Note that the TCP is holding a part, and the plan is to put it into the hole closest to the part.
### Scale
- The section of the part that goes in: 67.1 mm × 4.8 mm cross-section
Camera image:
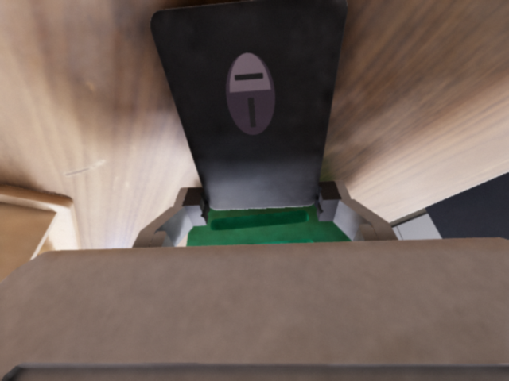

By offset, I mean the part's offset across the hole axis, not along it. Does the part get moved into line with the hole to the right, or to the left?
left
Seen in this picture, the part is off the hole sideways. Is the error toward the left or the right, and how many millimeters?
Toward the right, 5 mm
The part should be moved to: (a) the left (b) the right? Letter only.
a
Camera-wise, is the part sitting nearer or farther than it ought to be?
nearer
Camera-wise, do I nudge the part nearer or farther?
farther
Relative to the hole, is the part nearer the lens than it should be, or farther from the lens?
Nearer
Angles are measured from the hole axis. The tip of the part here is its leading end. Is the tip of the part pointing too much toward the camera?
Yes
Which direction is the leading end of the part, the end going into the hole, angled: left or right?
left
